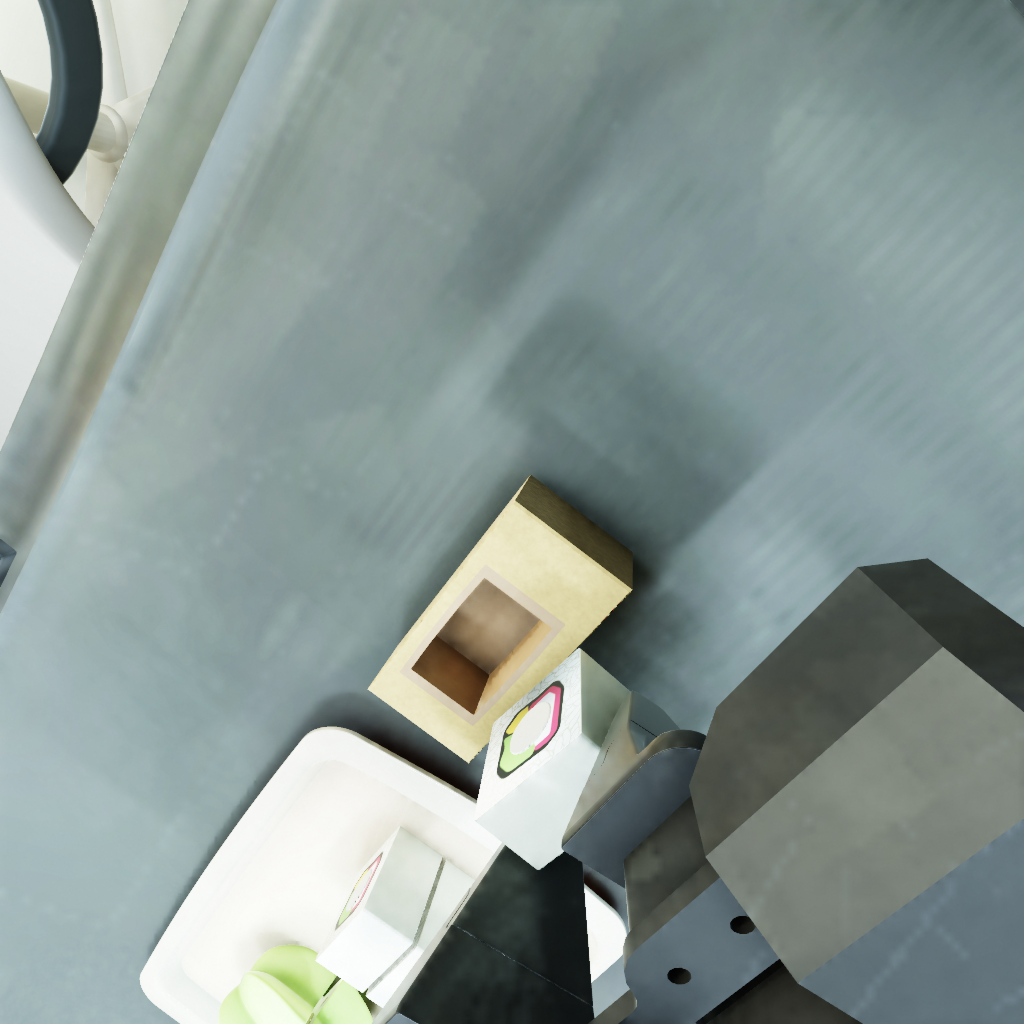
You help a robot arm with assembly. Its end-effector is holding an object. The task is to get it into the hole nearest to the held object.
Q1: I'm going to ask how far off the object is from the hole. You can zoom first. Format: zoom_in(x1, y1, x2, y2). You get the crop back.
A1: zoom_in(290, 440, 870, 1020)
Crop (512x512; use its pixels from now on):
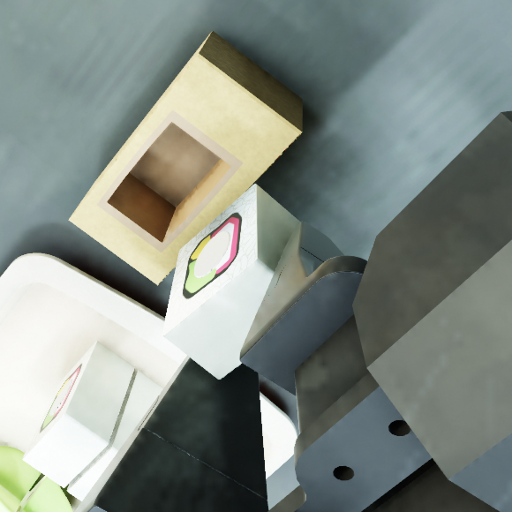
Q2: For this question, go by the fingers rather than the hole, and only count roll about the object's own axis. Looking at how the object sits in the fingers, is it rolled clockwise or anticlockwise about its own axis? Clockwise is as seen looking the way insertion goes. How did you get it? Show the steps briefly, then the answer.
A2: Across its leading end, its midline runs from x=216, y=217 to x=262, y=256
Square in the fingers, that would run from x=213, y=219 to x=265, y=253
So it's rolled about 8° clockwise
Answer: clockwise
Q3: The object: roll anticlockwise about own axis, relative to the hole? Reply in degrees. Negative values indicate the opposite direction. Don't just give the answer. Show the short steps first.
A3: Across its leading end, its midline runs from x=216, y=217 to x=262, y=256
Matched to the hole, that would run from x=214, y=219 to x=265, y=254
So it's rolled about 6° clockwise
Answer: -6
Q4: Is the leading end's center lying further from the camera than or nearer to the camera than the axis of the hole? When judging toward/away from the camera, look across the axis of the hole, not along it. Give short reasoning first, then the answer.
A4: Leading end at x=239, y=236, hole at x=166, y=184
Gap along the axis ≈ 3.5 mm
Pushed straight in, it lands at x=241, y=230
Its miss has a component of 19.9 px further from the camera
Scale that way ≈ 2.49 px/mm
Offset = 19.9 / 2.49 = 8.0 mm
Answer: further
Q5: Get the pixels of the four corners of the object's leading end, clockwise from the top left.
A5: x=179, y=250, x=256, y=182, x=303, y=223, x=224, y=287
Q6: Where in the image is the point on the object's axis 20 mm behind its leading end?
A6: x=238, y=278
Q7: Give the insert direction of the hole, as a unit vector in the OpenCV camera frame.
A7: [0.19, -0.31, 0.93]
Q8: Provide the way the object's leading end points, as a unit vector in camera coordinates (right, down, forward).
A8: [0.10, -0.32, 0.94]
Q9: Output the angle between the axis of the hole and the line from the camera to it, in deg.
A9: 34°
